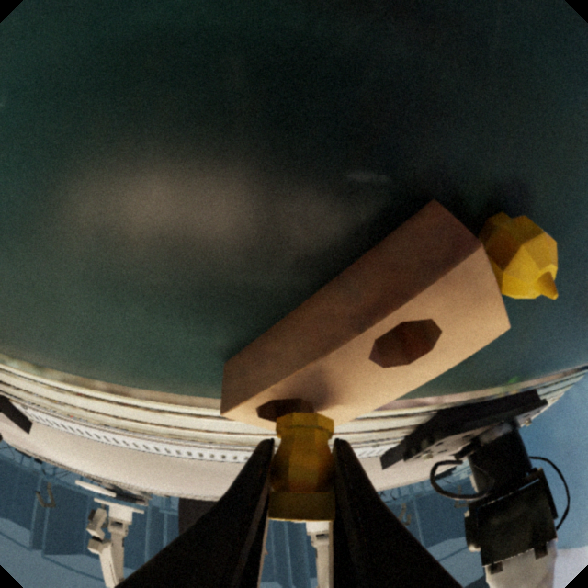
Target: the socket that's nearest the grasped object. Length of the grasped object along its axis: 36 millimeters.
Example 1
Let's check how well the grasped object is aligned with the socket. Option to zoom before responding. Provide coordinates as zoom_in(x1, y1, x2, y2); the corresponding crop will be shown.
zoom_in(220, 370, 410, 560)
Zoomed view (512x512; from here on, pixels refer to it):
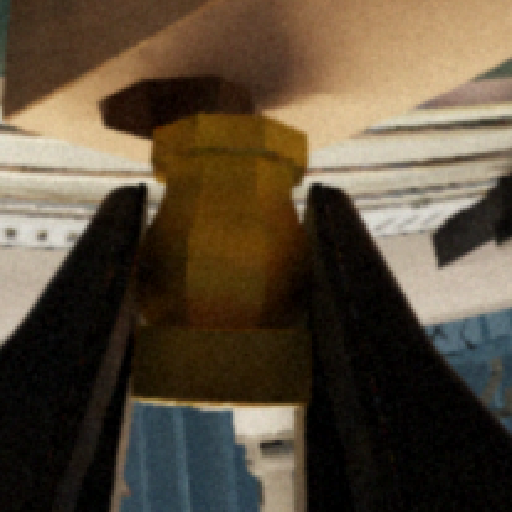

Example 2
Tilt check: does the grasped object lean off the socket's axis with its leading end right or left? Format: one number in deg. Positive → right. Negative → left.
7

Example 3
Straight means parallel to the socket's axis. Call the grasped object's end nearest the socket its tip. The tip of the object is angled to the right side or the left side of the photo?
It is angled to the right side.

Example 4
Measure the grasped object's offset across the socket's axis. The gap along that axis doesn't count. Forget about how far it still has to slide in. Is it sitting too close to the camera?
Yes

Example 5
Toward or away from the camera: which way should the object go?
Away from the camera

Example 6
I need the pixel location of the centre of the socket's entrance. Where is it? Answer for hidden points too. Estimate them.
(178, 111)

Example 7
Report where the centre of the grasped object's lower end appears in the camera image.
(229, 142)

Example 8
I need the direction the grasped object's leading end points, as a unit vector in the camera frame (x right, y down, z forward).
[0.05, -0.67, 0.74]

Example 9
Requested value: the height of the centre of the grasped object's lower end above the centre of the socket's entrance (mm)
7 mm

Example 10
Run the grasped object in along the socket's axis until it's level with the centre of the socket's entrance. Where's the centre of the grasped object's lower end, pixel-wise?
(225, 97)

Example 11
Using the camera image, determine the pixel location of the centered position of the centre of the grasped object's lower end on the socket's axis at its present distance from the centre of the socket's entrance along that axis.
(181, 154)

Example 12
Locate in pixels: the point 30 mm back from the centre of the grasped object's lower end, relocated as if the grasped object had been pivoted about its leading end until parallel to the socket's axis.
(253, 359)
